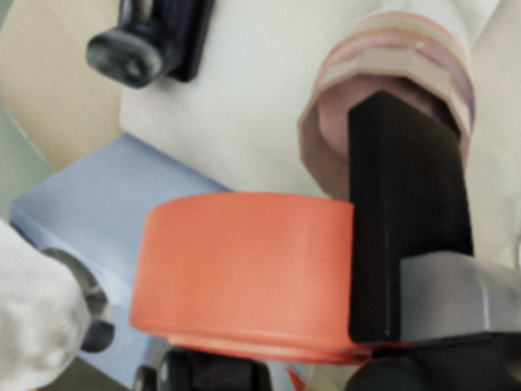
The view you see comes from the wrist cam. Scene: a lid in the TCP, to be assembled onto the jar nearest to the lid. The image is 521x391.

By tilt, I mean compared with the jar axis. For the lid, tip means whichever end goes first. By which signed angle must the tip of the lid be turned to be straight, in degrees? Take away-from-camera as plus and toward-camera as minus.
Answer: +23°
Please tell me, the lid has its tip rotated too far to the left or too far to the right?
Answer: Too far to the left.
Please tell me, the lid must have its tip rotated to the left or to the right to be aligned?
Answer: To the right.
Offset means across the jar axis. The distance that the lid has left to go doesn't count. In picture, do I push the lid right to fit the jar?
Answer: Yes
